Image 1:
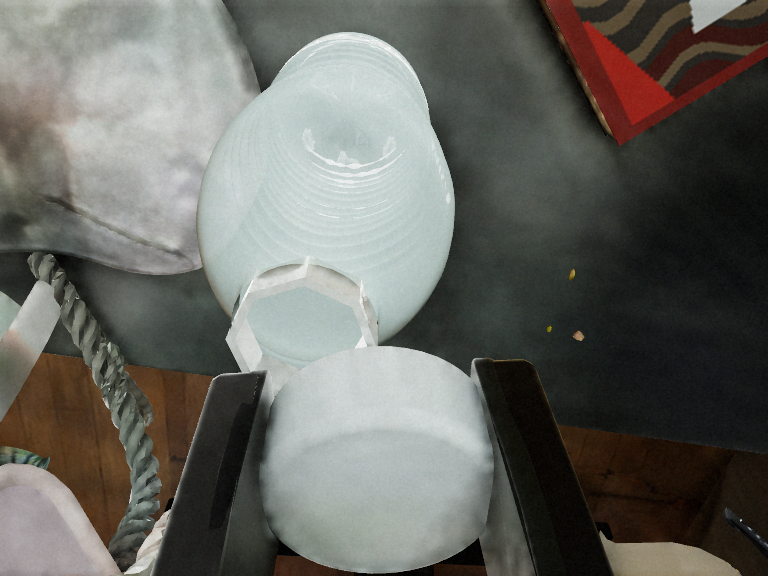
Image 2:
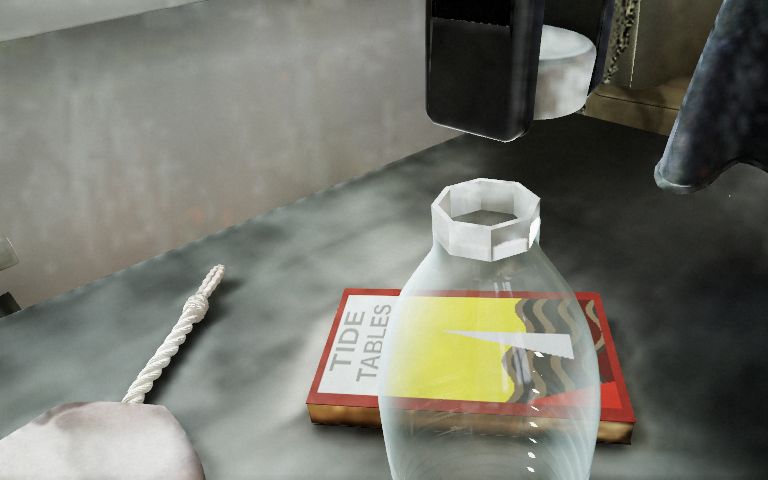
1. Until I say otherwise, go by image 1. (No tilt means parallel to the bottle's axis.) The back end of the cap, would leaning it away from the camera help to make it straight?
No

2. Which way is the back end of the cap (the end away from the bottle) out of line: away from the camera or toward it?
Away from the camera

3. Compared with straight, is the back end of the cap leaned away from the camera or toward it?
Away from the camera

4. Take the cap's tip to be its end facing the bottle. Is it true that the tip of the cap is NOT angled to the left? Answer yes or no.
no

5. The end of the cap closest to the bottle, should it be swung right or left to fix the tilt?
It should be swung right.

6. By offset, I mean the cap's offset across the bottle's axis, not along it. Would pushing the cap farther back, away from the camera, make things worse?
No

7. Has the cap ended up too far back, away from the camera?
No

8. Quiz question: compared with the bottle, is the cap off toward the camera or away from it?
Toward it

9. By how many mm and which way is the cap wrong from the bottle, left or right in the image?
12 mm right
